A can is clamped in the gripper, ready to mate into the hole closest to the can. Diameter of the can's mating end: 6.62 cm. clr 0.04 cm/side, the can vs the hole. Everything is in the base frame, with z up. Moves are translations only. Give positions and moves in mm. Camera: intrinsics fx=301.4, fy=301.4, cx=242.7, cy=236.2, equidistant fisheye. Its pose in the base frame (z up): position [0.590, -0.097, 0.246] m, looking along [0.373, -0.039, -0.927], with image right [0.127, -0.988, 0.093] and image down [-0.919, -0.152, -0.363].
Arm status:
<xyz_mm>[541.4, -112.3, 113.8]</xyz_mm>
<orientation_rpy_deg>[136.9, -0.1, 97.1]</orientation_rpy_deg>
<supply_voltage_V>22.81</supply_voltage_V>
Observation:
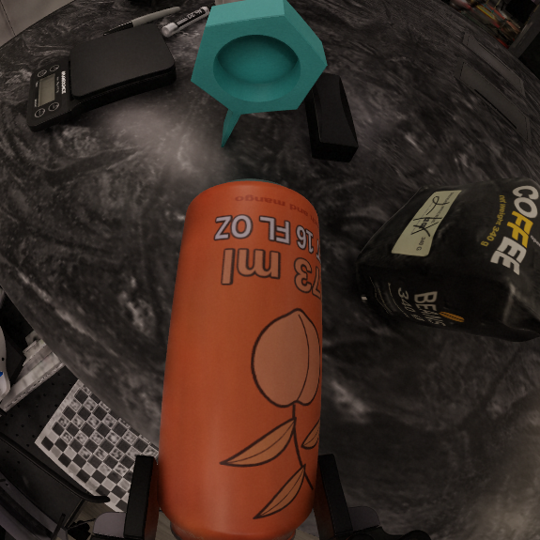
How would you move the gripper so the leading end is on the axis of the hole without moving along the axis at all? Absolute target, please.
[541.4, -112.0, 107.7]
